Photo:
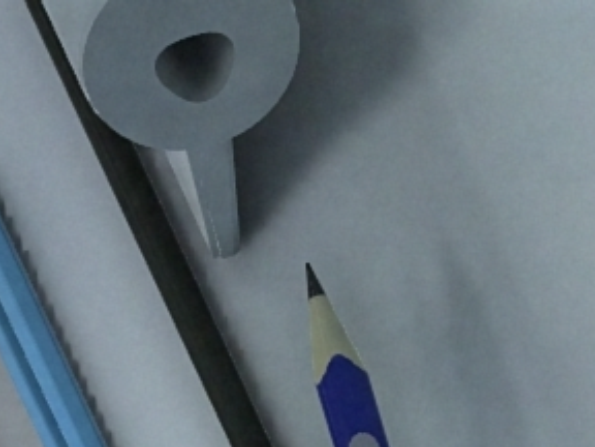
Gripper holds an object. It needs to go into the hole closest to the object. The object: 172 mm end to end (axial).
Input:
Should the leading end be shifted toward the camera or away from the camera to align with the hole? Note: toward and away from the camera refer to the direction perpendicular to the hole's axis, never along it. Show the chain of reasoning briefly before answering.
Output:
Leading end at [307, 263], hole at [197, 68]
Gap along the axis ≈ 21.4 mm
Pushed straight in, it lands at [238, 106]
Its miss has a component of 52.1 px away from the camera
Scale that way ≈ 6.39 px/mm
Offset = 52.1 / 6.39 = 8.2 mm
Final answer: toward
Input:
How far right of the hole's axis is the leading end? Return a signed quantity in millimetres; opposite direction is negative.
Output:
2.6
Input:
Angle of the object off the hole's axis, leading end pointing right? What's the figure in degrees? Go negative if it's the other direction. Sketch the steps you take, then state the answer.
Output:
Leading end at [307, 263]
20 mm back along its center line: [350, 411]
If it were straight, that would be at [369, 404]
The difference has a component of 20.3 px left
At about 7.41 px/mm, that's 20.3 / 7.41 = 2.7 mm
Its rear end leans asin(2.7 / 20) = 8° that way, so its leading end points right
Final answer: 8
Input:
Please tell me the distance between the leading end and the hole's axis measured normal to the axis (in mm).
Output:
8.6 mm
